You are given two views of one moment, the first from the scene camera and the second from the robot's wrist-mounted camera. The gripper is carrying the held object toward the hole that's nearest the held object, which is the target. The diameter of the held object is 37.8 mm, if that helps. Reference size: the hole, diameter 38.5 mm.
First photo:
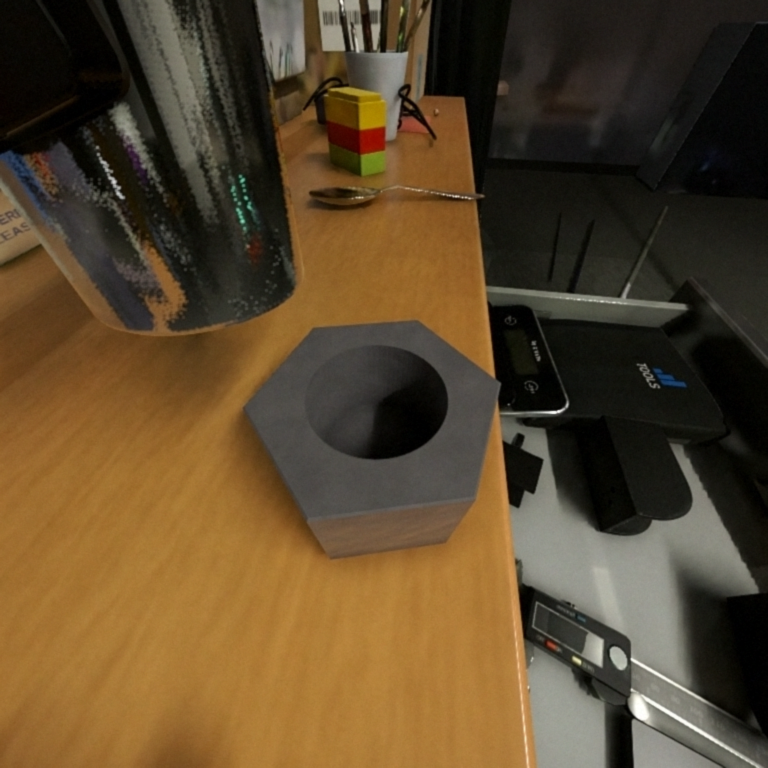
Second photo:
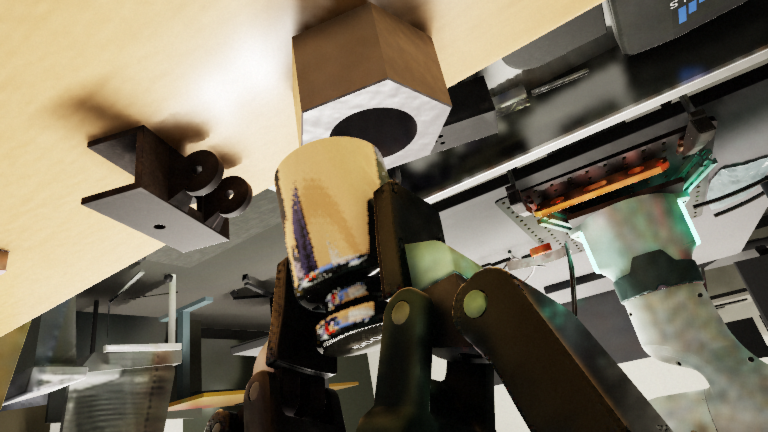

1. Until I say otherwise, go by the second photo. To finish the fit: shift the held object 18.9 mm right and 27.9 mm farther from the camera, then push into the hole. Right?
No. Tilt the held object's back end 5° left and 5° farther from the camera, pivoting on its leading end. Then make that move, and slide it straight in.
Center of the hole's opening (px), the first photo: [376, 393]
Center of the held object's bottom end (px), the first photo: [210, 285]
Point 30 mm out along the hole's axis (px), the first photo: [375, 298]
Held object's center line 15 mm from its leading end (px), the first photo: [175, 200]
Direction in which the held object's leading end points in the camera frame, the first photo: [-0.01, 0.73, 0.68]
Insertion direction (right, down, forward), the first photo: [-0.01, 0.64, 0.76]
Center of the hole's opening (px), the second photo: [373, 136]
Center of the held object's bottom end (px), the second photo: [329, 171]
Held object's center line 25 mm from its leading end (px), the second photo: [345, 233]
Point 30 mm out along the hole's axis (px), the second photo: [386, 197]
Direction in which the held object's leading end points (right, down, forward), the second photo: [-0.26, -0.84, 0.47]
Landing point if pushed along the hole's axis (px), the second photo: [319, 102]
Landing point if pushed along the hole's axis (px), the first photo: [256, 382]
